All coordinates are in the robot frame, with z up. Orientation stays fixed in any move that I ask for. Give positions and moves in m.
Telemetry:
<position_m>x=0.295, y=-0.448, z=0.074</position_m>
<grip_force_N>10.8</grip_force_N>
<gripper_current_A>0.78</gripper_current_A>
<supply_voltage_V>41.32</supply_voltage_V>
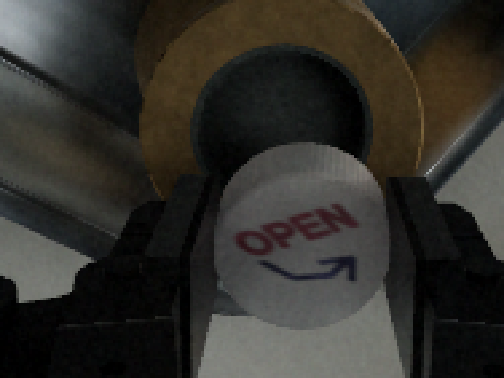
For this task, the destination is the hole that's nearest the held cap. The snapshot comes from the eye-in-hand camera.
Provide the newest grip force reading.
10.8 N
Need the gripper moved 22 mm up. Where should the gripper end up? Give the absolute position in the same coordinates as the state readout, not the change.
x=0.295, y=-0.448, z=0.096
